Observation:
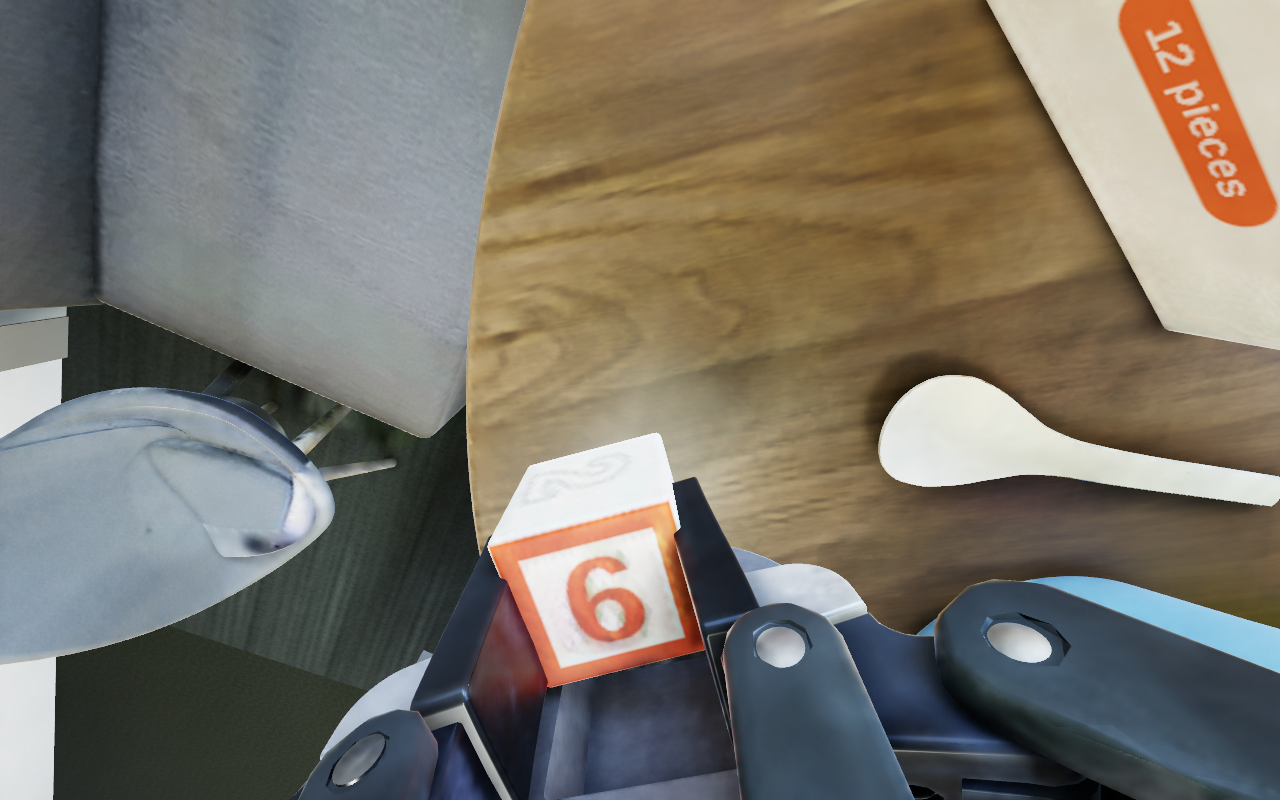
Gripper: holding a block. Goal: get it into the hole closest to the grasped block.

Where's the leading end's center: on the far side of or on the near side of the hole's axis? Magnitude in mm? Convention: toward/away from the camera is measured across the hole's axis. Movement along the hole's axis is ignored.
11.6 mm to the far side
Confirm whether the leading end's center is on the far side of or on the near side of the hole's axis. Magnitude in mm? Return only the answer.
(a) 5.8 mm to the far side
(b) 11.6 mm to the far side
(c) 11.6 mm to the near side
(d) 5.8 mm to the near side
b
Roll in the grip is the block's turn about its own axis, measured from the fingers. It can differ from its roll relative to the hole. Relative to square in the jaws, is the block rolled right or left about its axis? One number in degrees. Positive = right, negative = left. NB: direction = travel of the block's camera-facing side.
-3
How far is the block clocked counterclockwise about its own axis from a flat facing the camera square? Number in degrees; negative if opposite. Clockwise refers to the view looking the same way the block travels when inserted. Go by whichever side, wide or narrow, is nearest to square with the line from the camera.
-13
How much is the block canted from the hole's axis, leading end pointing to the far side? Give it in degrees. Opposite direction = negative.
-4
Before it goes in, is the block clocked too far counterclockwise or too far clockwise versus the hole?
counterclockwise
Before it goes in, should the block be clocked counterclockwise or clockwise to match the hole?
clockwise
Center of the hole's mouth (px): (651,675)
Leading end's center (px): (629,608)
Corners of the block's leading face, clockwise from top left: (569,576), (691,546), (715,653), (545,692)
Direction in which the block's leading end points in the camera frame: [0.26, 0.93, 0.26]
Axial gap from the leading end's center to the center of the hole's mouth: 5.3 mm
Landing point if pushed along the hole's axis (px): (635,628)
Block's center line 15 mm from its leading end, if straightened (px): (611,547)
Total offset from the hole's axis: 11.6 mm
